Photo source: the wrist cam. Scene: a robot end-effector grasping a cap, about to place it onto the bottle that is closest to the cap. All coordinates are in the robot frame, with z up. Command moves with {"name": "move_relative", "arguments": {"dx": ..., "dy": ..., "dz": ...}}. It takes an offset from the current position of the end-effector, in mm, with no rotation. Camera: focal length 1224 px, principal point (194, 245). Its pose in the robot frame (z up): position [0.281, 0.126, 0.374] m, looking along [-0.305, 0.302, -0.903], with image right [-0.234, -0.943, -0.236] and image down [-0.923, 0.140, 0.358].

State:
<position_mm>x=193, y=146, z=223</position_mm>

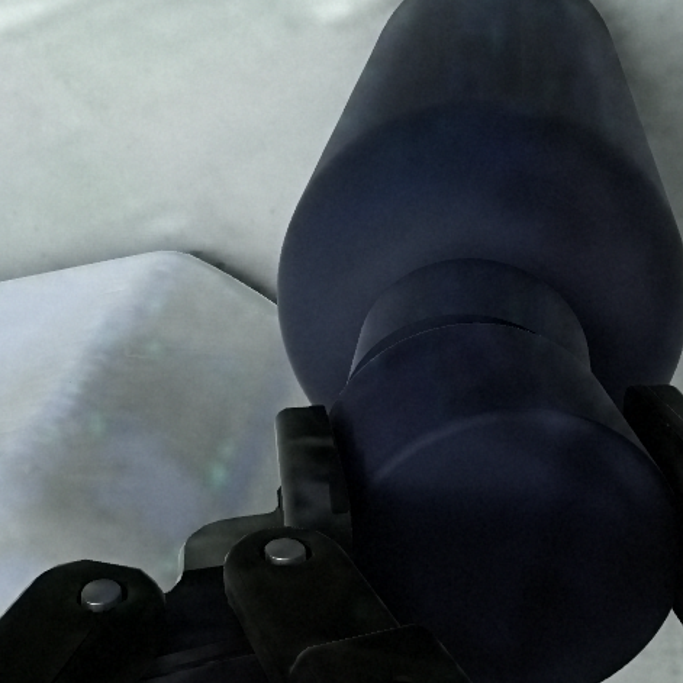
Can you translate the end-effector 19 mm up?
{"name": "move_relative", "arguments": {"dx": 0, "dy": 0, "dz": 19}}
